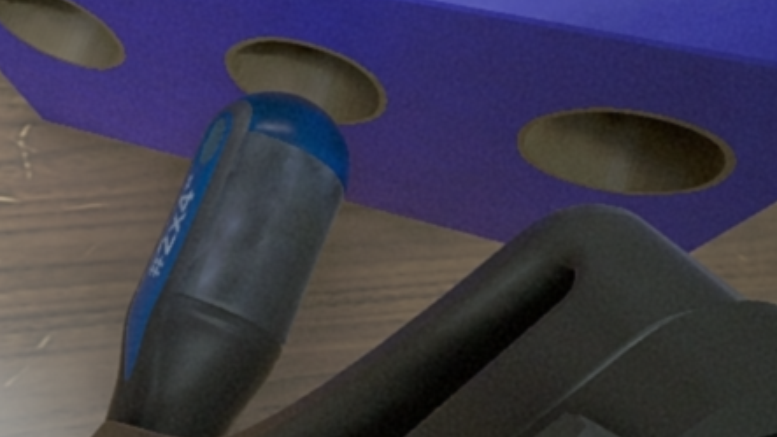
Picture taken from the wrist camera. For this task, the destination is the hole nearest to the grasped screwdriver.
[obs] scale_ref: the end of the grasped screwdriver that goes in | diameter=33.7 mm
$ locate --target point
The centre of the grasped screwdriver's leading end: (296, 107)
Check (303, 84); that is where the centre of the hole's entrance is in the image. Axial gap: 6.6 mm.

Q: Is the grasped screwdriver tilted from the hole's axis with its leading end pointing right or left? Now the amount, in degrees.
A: right, 2 deg
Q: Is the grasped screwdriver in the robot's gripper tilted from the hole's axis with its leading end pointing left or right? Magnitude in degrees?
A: right, 2 deg
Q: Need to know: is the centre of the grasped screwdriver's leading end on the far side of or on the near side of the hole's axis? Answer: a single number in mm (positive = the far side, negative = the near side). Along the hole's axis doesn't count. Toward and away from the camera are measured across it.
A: -2
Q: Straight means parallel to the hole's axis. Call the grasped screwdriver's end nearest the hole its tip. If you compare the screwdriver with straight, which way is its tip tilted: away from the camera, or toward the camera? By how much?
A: Away from the camera, 3 degrees
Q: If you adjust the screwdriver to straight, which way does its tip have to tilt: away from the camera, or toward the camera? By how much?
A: Toward the camera, 3 degrees
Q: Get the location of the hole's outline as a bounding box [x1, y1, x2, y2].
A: [231, 40, 379, 121]
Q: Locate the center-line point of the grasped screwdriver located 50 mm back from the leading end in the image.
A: (213, 309)
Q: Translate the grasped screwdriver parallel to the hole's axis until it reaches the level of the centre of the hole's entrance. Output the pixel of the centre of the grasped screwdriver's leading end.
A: (306, 81)
